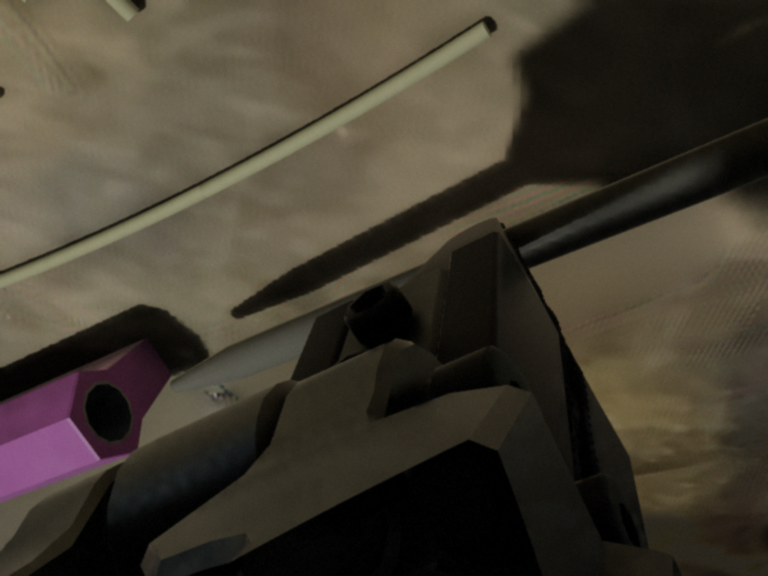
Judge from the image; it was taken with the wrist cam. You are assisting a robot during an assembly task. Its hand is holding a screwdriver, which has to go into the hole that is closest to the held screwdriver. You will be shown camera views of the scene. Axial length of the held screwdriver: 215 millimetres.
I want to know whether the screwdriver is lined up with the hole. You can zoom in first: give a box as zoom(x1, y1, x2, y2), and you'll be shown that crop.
zoom(60, 260, 330, 530)
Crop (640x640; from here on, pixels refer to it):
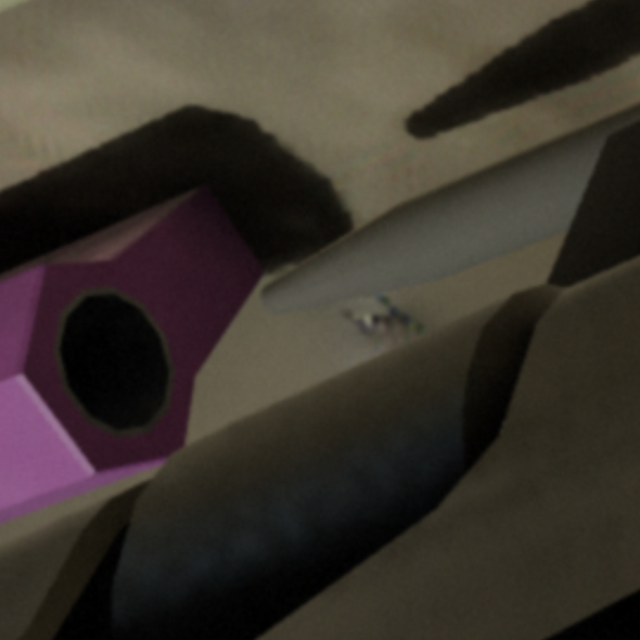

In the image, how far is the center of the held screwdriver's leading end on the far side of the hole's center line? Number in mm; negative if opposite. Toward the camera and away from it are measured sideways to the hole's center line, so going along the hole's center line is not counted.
3.0

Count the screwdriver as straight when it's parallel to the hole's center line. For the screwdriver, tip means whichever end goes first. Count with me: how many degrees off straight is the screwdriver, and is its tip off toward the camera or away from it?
8 degrees, away from the camera.

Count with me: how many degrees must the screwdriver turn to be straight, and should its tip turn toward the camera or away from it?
8 degrees, toward the camera.
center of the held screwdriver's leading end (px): [273, 299]
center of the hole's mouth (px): [116, 361]
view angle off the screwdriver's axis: 44°
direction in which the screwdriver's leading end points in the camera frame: [-0.80, 0.33, 0.49]
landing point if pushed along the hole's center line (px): [143, 351]
